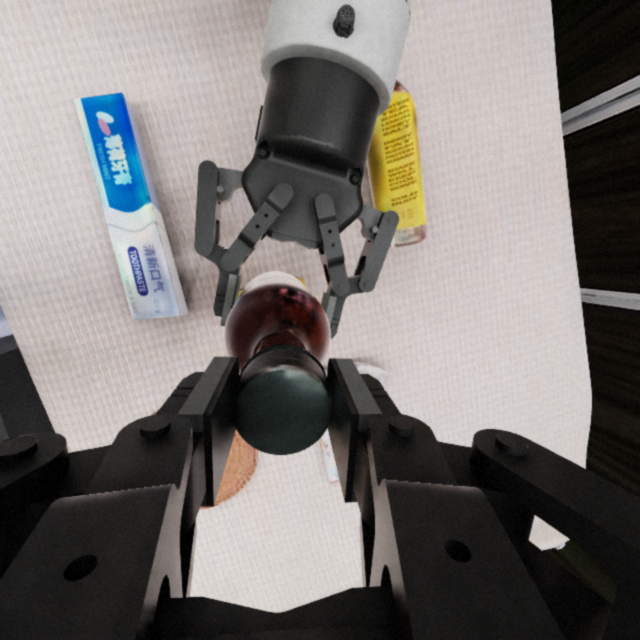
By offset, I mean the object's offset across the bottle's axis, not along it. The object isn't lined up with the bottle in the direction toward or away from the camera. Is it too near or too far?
Too near

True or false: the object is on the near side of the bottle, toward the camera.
True

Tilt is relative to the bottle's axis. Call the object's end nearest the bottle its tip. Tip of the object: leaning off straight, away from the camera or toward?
Toward

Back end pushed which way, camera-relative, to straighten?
Toward the camera.

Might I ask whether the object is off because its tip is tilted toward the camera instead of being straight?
Yes
